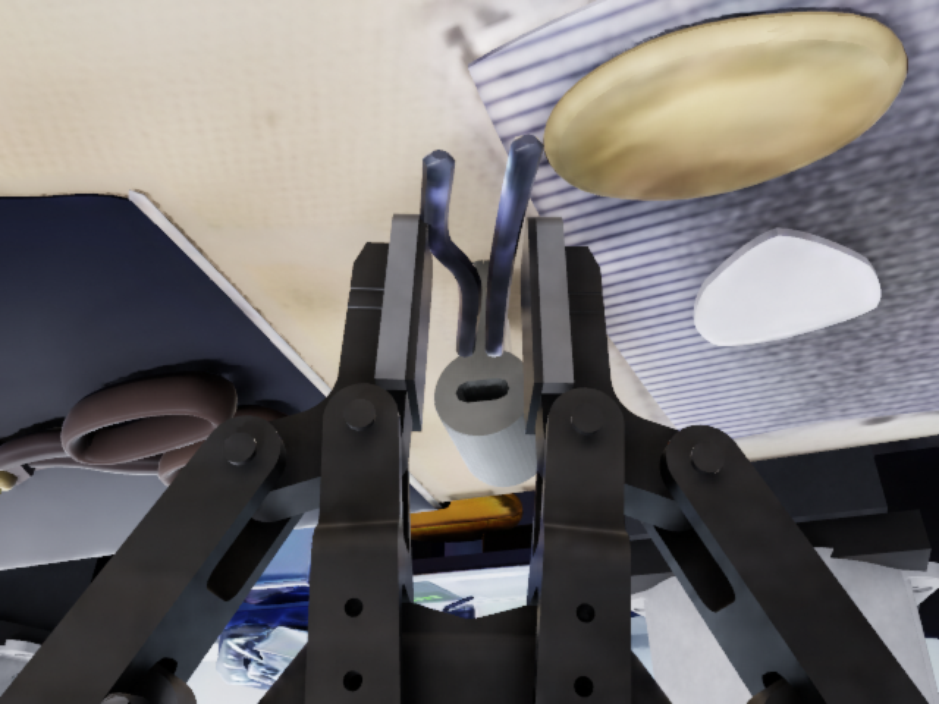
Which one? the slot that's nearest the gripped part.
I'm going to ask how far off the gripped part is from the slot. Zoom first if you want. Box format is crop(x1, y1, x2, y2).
crop(350, 220, 580, 450)
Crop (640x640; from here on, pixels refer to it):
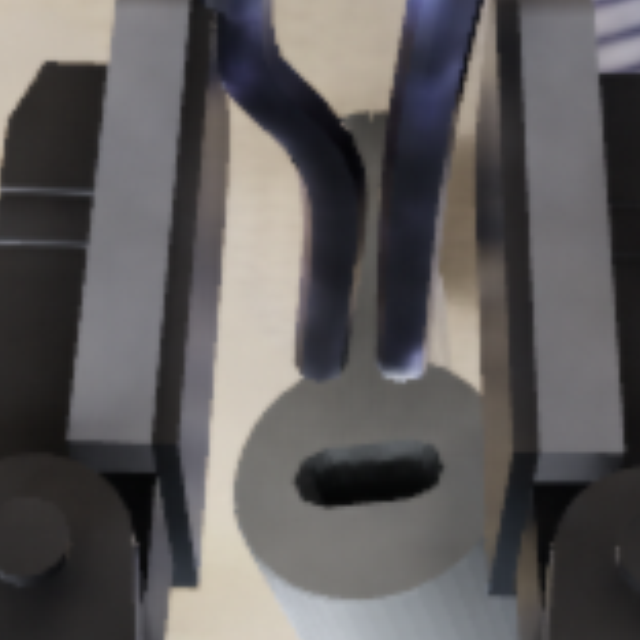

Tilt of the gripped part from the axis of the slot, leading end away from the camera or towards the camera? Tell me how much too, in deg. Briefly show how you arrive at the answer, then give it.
Leading end at (359, 369)
50 mm back along its center line: (399, 27)
If it were straight, that would be at (212, 4)
The difference has a component of 74.6 px towards the camera
At about 10.55 px/mm, that's 74.6 / 10.55 = 7.1 mm
Its back end leans asin(7.1 / 50) = 8° that way, so its leading end points away from the camera
Answer: 8 deg away

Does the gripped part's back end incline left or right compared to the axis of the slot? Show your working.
Leading end at (359, 369)
50 mm back along its center line: (399, 27)
If it were straight, that would be at (212, 4)
The difference has a component of 162.0 px right
At about 14.39 px/mm, that's 162.0 / 14.39 = 11.3 mm
Its back end leans asin(11.3 / 50) = 13° that way, so its leading end points left
Answer: Right

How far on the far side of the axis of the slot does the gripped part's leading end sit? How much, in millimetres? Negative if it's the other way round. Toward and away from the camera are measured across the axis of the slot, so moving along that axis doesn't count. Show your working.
Leading end at (359, 369), slot at (368, 473)
Gap along the axis ≈ 13.4 mm
Pushed straight in, it lands at (388, 441)
Its miss has a component of 21.5 px away from the camera
Scale that way ≈ 8.94 px/mm
Offset = 21.5 / 8.94 = 2.4 mm
Answer: 2.4
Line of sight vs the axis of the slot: 31 deg
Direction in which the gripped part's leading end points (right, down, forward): [-0.04, 0.48, 0.88]
